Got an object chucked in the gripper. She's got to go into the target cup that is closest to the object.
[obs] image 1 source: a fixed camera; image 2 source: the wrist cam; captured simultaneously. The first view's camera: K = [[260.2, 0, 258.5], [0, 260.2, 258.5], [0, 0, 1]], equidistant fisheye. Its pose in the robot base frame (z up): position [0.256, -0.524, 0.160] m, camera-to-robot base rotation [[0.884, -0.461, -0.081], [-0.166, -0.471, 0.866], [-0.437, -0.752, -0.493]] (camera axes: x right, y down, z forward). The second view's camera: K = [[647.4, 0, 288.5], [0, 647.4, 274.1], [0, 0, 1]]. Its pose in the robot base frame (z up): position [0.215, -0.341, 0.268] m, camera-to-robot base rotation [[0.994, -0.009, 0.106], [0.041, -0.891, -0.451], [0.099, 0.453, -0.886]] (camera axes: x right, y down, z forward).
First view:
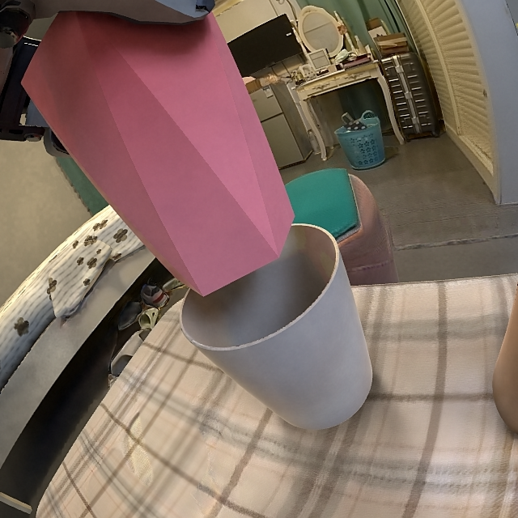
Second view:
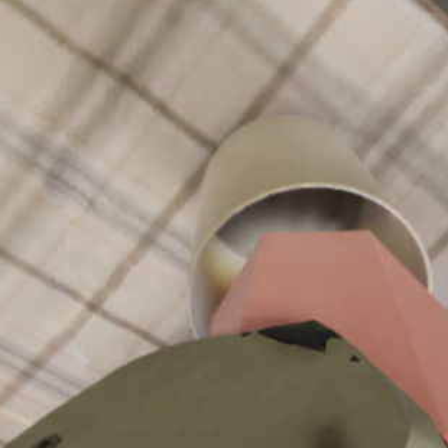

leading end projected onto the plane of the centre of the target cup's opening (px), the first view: (249, 272)
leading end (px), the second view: (313, 313)
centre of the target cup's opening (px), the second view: (310, 300)
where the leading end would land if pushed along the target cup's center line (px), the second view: (307, 289)
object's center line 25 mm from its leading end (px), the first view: (202, 194)
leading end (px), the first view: (233, 247)
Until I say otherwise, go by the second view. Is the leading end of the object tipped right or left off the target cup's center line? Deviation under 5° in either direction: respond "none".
none
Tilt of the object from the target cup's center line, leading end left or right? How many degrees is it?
1° left
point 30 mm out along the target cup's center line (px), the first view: (215, 215)
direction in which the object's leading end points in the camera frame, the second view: [-0.12, -0.43, 0.90]
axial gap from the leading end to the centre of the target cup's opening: 0.0135 m
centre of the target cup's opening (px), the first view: (252, 276)
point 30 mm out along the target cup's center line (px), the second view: (325, 358)
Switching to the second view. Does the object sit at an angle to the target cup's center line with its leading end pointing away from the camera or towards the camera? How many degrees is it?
1° away
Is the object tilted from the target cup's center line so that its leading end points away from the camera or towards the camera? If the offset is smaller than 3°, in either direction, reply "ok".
ok
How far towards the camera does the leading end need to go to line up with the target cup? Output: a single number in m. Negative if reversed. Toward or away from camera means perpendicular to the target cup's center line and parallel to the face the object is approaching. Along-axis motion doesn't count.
-0.0039
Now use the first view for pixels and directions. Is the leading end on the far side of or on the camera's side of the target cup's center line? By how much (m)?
0.0039 m to the far side
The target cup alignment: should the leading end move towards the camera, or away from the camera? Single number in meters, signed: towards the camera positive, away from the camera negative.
0.0039
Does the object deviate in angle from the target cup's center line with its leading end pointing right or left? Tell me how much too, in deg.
1° left
